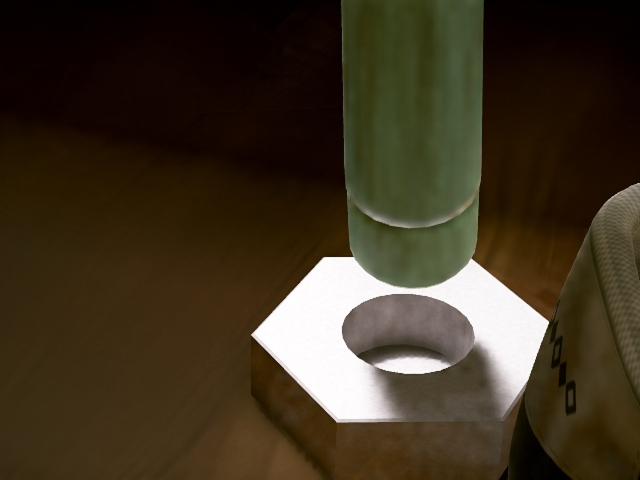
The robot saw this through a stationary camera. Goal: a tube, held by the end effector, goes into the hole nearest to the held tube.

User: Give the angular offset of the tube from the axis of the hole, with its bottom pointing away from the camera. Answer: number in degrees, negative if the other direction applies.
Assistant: 15
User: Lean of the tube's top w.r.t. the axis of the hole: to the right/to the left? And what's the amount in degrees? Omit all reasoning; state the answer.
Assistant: 3 degrees left
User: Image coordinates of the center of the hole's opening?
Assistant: (408, 332)
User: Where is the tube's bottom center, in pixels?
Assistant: (412, 243)
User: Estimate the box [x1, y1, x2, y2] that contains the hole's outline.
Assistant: [341, 293, 474, 373]
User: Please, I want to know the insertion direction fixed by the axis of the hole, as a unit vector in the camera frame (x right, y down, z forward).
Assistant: [-0.03, 0.83, 0.56]
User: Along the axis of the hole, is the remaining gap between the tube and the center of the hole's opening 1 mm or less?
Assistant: No
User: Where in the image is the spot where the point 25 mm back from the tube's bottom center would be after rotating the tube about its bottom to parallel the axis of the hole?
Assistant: (418, 164)
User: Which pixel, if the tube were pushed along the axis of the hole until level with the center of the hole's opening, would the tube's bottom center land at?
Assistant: (406, 332)
